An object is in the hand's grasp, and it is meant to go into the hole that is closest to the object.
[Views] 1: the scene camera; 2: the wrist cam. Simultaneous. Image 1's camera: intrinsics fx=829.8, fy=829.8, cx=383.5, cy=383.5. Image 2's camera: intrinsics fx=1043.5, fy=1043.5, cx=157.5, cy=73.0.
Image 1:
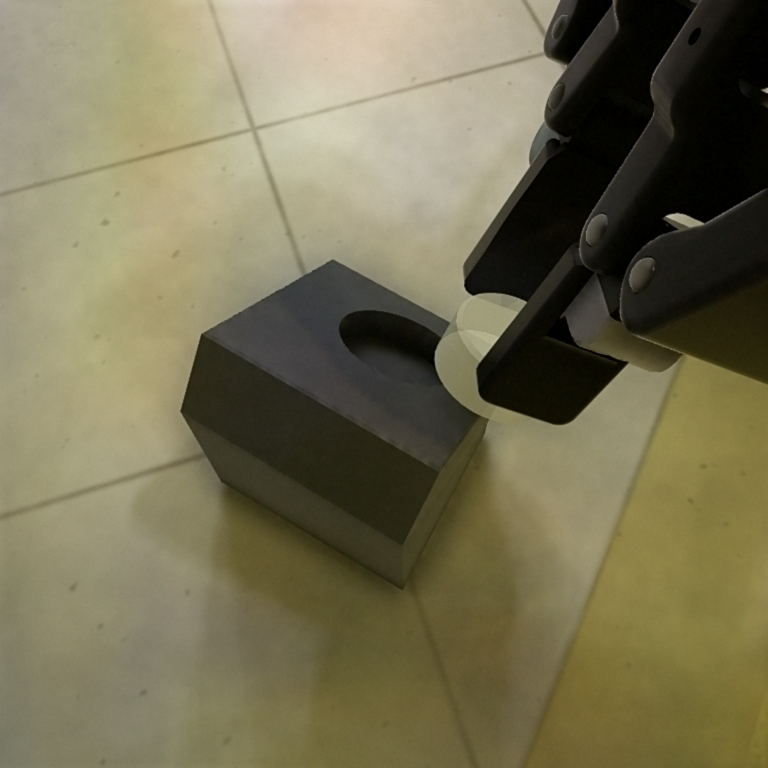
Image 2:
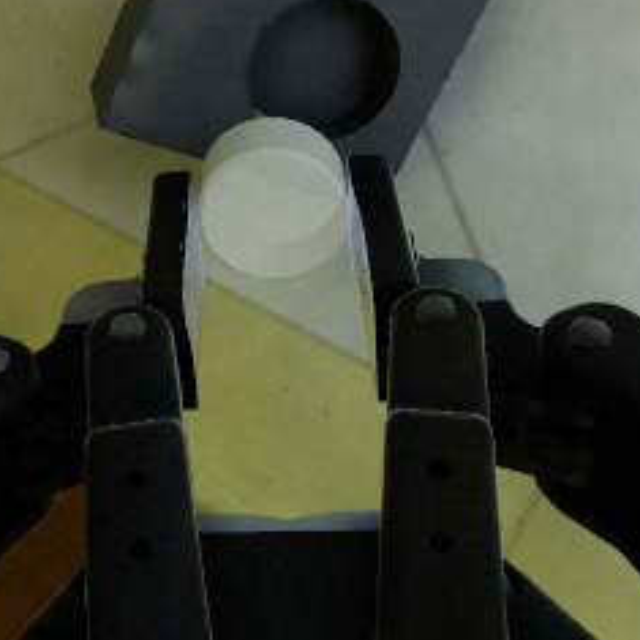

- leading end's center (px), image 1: (490, 374)
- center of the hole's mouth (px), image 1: (400, 345)
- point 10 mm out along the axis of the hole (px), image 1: (415, 310)
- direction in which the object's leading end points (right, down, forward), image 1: [-0.33, 0.64, 0.69]
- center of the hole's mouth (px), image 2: (323, 70)
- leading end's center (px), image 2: (271, 182)
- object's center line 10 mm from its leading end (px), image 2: (272, 209)
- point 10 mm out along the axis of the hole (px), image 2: (339, 91)
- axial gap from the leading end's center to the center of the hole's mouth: 6.1 mm
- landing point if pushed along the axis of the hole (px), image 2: (264, 167)
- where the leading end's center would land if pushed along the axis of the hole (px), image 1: (480, 395)
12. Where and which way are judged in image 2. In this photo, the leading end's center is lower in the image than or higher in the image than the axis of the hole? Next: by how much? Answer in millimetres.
19.5 mm lower
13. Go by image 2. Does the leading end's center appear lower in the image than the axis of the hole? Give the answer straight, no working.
yes
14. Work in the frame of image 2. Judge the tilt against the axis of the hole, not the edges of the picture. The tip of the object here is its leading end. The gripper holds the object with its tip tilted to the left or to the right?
The tip is tilted to the right.
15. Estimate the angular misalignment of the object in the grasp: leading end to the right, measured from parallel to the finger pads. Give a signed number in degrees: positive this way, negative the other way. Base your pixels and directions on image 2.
0.0
